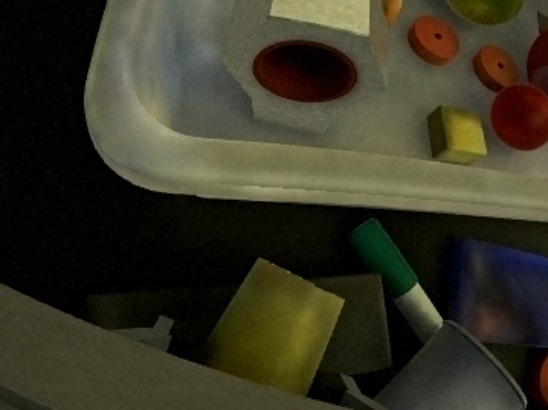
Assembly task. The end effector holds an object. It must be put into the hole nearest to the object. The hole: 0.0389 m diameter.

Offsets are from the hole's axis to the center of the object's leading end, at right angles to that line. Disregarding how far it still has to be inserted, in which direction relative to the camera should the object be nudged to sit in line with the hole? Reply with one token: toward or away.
away
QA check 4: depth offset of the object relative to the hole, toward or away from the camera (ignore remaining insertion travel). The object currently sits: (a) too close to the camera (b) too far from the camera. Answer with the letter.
a
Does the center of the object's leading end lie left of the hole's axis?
No
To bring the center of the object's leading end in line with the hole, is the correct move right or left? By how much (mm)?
7.8 mm left
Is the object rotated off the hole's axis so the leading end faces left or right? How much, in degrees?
20° right
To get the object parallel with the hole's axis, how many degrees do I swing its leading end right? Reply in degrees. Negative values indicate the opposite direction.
-20
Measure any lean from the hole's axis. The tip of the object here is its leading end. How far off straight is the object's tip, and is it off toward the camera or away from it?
11°, toward the camera
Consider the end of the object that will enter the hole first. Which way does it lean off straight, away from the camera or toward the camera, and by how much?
Toward the camera, 11°
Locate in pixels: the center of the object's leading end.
(301,278)
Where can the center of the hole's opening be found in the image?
(304,74)
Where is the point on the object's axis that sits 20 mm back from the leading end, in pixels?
(275,331)
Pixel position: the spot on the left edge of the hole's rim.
(258,69)
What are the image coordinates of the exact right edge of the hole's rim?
(351,79)
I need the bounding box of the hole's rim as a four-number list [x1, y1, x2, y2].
[258, 44, 351, 99]
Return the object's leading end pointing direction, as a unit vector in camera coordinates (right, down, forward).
[0.45, -0.89, 0.08]
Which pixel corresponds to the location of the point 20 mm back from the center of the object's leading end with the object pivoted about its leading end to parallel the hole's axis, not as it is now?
(295,338)
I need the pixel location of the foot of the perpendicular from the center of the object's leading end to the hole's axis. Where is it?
(278,279)
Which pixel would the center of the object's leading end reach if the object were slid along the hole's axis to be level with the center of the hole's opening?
(324,66)
